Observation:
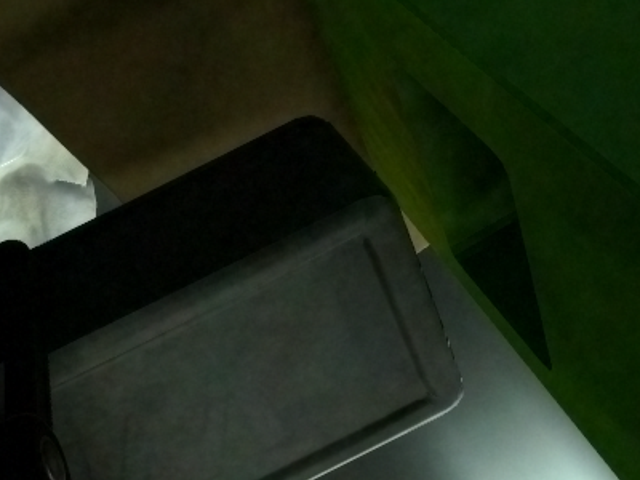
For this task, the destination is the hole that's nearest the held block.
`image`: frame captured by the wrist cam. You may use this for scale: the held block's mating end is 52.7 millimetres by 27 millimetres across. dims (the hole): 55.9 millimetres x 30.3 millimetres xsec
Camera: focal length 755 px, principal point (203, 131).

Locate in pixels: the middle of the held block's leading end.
(402, 254)
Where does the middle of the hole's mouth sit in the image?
(472, 221)
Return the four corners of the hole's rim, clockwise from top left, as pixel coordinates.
(382, 46), (505, 163), (555, 379), (452, 256)
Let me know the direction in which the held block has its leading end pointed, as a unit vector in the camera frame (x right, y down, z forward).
[0.89, -0.45, 0.01]
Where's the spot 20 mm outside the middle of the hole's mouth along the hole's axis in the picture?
(362, 283)
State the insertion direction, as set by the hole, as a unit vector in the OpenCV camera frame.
[0.87, -0.50, -0.02]
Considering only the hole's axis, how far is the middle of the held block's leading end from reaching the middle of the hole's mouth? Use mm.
12 mm
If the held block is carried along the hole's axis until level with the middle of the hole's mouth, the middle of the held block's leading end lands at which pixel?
(463, 219)
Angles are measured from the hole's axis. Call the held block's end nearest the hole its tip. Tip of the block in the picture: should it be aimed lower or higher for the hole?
higher
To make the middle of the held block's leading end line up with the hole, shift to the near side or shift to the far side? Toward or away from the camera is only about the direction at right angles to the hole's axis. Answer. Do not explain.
near side
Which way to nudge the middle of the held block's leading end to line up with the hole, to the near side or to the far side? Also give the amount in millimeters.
5 mm to the near side
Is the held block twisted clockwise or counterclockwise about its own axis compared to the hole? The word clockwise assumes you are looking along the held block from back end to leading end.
counterclockwise
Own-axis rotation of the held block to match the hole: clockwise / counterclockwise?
clockwise
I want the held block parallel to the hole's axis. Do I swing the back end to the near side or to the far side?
far side
